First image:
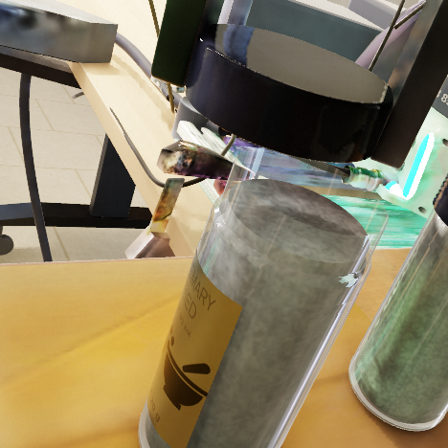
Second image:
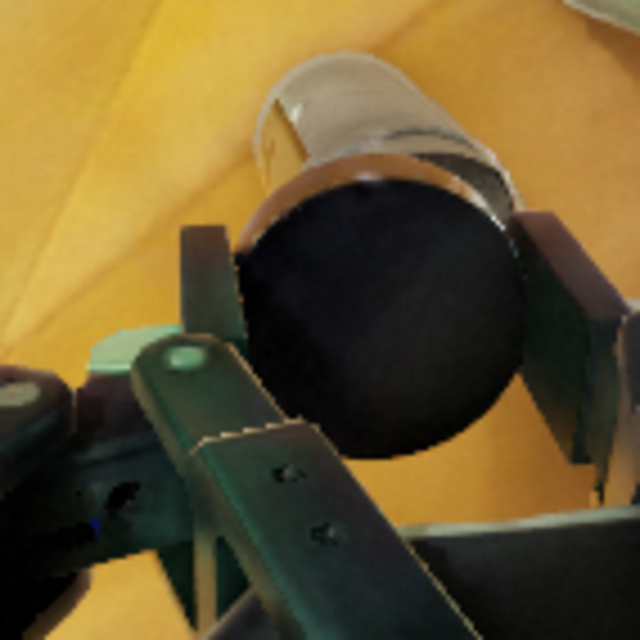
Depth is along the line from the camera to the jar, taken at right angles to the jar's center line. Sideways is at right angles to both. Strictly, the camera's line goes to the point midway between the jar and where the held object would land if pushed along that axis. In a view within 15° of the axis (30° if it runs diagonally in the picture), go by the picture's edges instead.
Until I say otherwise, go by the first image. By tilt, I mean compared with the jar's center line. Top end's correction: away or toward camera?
away

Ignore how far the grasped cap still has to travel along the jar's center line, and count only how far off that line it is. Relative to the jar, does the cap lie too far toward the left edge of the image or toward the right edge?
It lies too far toward the left edge.

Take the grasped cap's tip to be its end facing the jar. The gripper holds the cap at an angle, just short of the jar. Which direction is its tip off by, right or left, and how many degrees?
Right, 3.3 degrees

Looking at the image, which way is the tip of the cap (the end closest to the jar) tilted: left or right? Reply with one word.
right

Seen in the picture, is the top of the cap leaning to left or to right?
left
